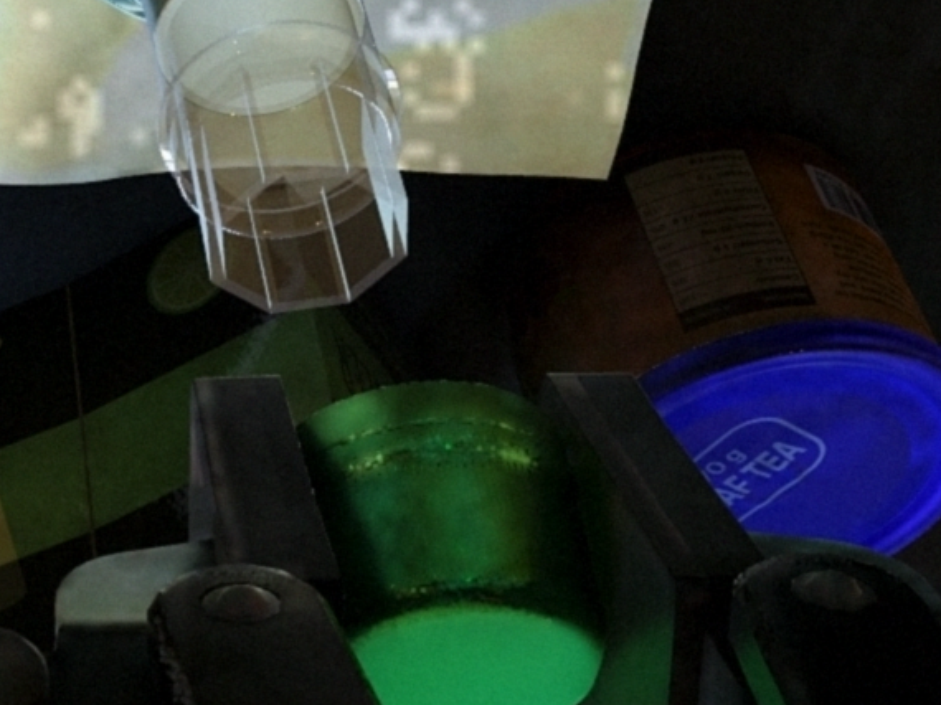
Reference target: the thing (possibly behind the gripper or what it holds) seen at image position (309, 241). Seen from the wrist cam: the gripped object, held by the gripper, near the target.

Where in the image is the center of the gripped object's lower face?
[411, 469]
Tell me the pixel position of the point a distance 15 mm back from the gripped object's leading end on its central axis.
[442, 629]
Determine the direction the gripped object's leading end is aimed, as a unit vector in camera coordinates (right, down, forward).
[-0.06, -0.74, 0.67]
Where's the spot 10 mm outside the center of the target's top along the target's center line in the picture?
[327, 316]
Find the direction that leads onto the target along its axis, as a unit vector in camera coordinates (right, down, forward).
[-0.09, -0.70, 0.71]
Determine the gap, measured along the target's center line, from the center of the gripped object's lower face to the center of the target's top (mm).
34 mm
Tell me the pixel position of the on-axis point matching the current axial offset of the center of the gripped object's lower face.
[375, 526]
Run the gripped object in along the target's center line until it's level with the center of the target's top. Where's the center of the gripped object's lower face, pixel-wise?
[339, 184]
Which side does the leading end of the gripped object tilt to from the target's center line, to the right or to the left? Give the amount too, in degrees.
Right, 2.6°
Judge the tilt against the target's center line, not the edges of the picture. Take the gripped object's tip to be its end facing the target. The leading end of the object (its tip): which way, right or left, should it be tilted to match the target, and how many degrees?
Left, 2.6°
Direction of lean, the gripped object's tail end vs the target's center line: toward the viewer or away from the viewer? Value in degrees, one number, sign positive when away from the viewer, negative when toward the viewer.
+2.9
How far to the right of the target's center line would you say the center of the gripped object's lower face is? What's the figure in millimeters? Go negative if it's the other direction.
+4
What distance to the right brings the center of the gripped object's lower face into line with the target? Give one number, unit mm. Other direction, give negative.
-4
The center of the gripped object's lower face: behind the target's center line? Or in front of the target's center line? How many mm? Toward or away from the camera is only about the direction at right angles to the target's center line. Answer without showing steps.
In front, 7 mm
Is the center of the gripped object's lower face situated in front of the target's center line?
Yes
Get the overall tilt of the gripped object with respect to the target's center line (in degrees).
3.9°
